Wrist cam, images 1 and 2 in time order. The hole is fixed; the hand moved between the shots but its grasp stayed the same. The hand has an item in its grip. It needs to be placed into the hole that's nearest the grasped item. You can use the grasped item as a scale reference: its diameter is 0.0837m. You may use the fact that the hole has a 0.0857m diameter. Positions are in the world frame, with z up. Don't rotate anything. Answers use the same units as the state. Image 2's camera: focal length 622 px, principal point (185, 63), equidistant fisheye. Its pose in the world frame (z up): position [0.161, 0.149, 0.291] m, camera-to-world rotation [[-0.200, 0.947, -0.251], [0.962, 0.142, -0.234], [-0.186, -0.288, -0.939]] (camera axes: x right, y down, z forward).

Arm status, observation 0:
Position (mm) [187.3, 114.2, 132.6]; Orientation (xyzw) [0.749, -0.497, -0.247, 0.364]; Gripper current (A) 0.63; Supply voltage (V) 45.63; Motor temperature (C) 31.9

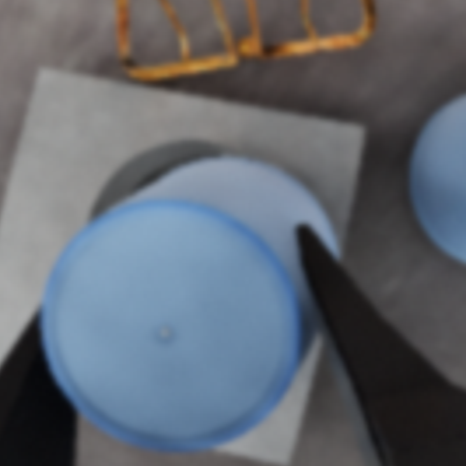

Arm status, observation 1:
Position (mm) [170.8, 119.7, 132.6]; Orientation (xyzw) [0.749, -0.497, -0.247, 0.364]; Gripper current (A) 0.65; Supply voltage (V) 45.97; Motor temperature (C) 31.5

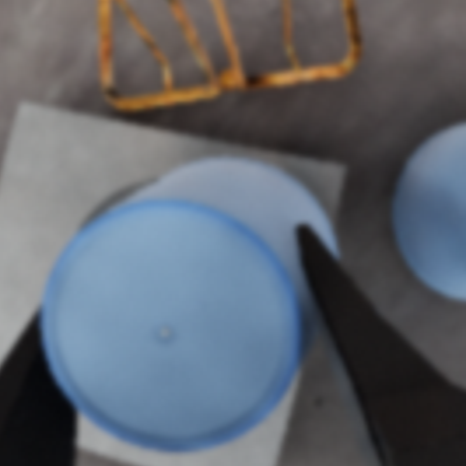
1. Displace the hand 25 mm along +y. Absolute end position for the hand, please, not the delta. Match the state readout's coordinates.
[170.8, 144.7, 132.6]

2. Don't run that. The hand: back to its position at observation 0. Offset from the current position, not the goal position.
[16.5, -5.5, 0.0]
